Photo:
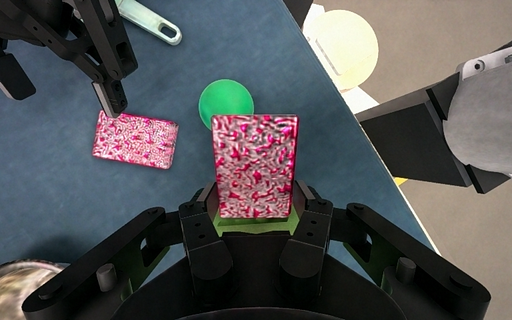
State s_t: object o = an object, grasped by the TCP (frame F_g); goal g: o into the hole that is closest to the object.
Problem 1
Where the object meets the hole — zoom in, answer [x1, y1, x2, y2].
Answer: [180, 100, 370, 290]
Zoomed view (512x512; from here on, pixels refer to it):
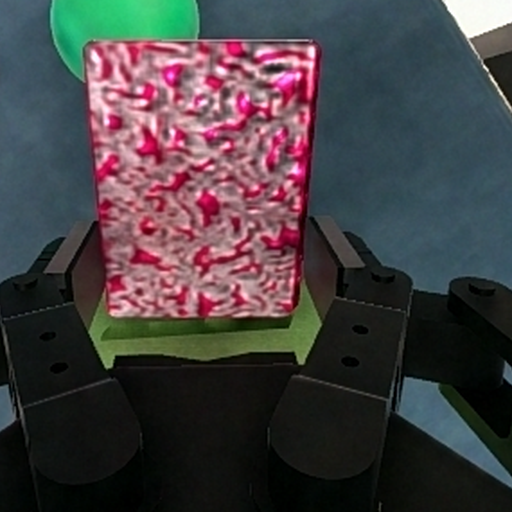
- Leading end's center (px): (204,315)
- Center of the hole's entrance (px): (199,326)
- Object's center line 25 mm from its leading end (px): (204,251)
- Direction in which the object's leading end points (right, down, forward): [0.00, 0.91, 0.42]
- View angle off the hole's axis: 43°
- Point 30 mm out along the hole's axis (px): (196,253)
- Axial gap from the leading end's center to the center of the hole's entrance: 2.5 mm
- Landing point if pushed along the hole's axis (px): (204,321)
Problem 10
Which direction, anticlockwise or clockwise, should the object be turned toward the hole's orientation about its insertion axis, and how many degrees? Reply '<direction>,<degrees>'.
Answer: anticlockwise,3
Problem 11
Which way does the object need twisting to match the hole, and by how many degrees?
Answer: Counterclockwise, 3°
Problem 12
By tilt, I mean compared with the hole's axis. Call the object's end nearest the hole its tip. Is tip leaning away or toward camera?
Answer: toward
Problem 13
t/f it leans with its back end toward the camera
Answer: false
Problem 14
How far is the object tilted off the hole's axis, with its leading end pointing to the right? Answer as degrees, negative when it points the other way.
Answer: -1
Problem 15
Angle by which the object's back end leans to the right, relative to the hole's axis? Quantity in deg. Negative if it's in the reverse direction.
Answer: 1
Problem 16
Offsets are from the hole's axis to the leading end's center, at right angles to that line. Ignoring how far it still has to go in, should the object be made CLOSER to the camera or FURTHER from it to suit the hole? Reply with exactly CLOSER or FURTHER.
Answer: CLOSER
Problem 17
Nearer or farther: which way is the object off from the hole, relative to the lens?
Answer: Farther
